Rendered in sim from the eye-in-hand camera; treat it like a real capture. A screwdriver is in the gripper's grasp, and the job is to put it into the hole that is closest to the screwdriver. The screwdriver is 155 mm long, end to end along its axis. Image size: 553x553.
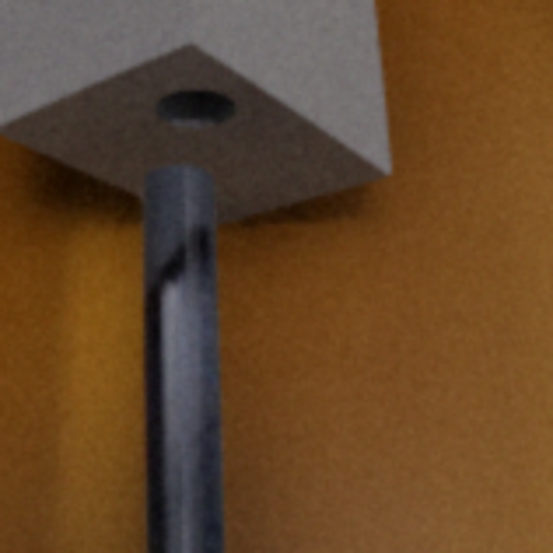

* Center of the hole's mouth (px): (195, 109)
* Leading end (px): (178, 180)
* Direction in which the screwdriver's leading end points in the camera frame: [-0.02, -0.98, 0.19]
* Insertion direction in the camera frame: [-0.02, -0.98, 0.19]
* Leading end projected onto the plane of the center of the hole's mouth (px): (176, 93)
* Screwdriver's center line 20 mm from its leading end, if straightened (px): (181, 378)

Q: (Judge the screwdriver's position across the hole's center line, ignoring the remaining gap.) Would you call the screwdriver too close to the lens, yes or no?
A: Yes

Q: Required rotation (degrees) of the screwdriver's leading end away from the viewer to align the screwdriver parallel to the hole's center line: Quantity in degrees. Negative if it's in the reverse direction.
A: 0
